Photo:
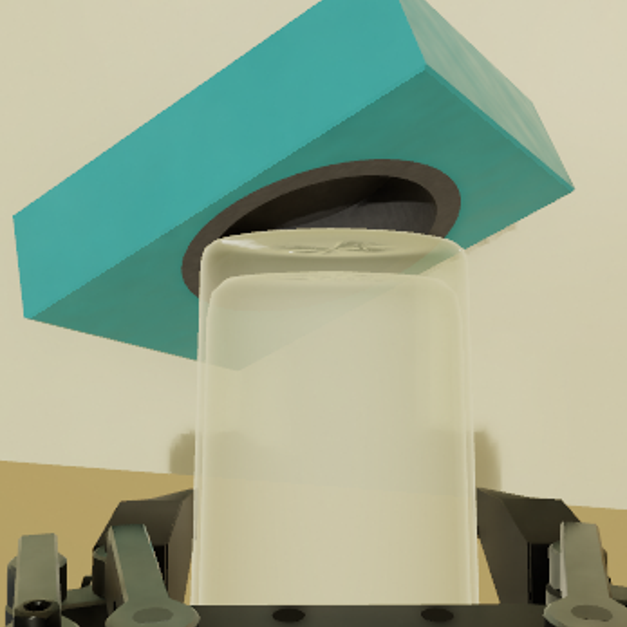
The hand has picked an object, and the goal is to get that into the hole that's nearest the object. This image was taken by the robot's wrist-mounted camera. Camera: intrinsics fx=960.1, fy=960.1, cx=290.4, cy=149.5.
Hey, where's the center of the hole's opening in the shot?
[323, 243]

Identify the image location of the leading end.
[333, 243]

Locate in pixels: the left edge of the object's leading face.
[208, 244]

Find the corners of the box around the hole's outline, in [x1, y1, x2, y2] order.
[206, 175, 436, 300]

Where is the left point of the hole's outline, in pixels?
[210, 278]

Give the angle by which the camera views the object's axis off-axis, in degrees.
83

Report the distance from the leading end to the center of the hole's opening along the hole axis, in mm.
13.4

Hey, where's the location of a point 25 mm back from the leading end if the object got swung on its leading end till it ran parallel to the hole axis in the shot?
[364, 340]

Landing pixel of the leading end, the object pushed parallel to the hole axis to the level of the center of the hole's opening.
[318, 196]

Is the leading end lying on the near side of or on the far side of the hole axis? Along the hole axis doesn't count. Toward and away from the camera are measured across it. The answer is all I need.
Near side

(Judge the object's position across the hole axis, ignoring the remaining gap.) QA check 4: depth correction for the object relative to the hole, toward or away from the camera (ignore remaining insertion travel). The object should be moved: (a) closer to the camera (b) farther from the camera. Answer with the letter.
b

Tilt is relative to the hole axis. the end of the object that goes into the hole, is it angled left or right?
right

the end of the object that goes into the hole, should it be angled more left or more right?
left

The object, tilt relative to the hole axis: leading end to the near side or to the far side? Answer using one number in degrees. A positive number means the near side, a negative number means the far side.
19
